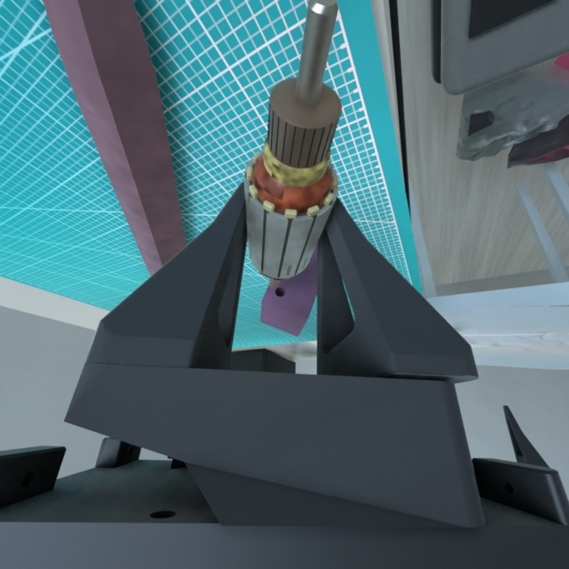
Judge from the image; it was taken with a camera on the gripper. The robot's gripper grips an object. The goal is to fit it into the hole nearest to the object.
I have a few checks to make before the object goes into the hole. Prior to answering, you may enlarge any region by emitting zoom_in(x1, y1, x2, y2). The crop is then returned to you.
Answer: zoom_in(220, 240, 320, 340)
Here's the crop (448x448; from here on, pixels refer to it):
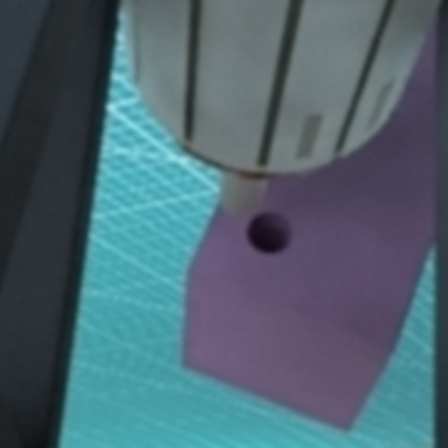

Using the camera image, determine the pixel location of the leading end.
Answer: [240, 197]

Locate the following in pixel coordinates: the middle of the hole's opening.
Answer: [269, 232]

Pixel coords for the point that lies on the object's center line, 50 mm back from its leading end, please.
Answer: [268, 35]

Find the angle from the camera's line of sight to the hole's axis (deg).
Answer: 24°

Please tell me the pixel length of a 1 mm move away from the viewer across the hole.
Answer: 5.9

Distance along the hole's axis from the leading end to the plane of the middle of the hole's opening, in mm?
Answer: 12 mm

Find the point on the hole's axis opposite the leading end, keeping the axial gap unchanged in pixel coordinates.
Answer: [276, 201]

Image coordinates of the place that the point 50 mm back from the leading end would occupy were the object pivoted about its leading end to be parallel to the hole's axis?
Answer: [266, 7]

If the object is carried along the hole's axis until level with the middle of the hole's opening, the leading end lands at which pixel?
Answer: [235, 229]

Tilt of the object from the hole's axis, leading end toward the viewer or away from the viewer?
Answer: Away

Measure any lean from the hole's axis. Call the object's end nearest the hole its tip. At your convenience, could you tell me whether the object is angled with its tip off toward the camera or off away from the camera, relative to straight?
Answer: Away

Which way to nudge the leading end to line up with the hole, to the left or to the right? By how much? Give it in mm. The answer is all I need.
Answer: Right, 5 mm

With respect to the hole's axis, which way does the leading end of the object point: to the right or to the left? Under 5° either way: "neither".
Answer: neither
